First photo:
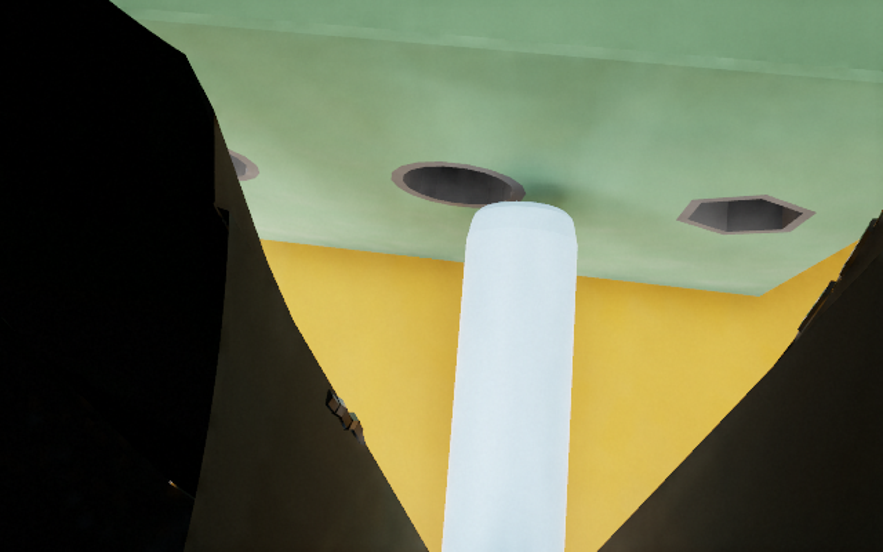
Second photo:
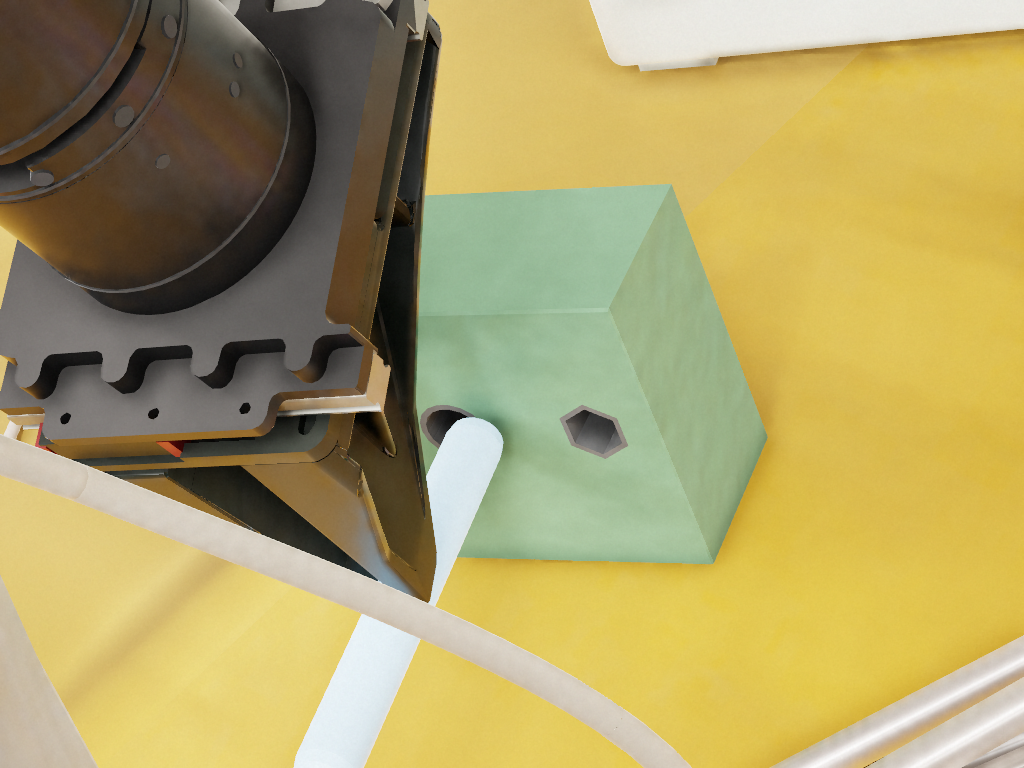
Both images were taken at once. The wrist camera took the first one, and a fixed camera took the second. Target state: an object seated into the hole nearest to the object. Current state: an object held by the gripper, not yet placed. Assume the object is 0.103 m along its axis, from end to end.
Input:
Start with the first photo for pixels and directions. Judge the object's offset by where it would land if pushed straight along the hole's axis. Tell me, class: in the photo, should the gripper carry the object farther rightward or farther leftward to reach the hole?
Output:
It should carry it farther leftward.
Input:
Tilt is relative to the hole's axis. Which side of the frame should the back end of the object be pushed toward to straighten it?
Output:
Left
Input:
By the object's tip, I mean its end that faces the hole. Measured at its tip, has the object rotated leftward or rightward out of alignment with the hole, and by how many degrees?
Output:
Leftward, 3.1°
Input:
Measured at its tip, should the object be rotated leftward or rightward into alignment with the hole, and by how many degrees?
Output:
Rightward, 3.1°
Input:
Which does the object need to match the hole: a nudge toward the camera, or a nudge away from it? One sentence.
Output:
It needs a nudge away from the camera.
